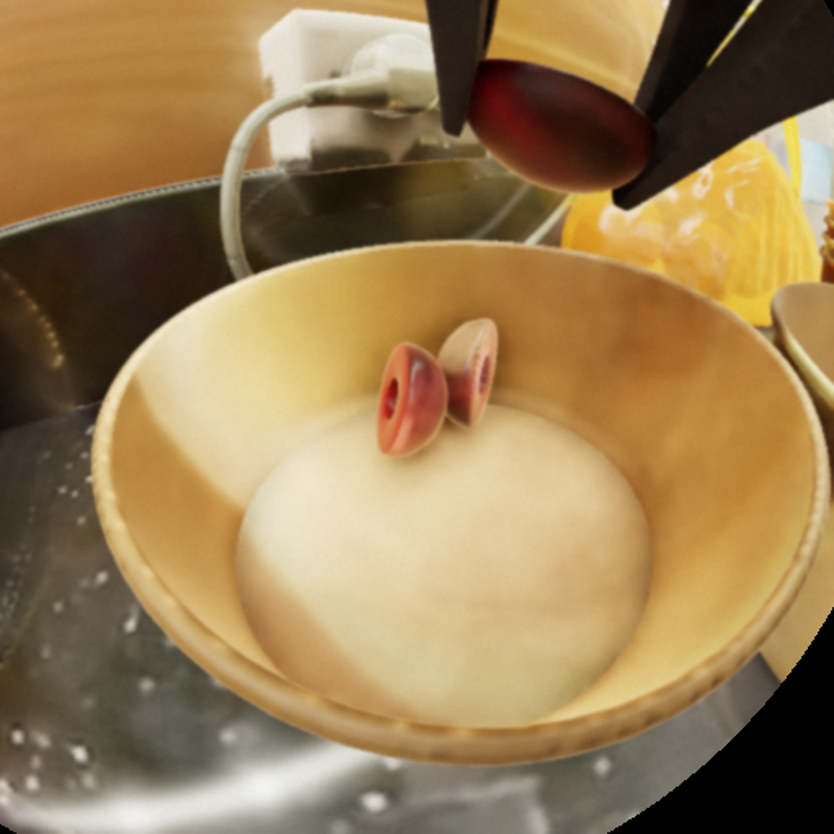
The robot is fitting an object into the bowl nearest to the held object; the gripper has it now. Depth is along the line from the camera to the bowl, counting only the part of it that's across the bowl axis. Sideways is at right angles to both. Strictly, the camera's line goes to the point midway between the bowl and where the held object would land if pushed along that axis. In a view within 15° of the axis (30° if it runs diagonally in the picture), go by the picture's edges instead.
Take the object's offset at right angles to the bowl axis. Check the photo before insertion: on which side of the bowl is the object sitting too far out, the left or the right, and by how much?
The right, 10.5 mm

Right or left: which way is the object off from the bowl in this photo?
It's off to the right.

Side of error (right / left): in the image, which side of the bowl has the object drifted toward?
Right

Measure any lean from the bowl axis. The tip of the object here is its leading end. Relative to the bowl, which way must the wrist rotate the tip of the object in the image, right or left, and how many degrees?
Right, 19 degrees
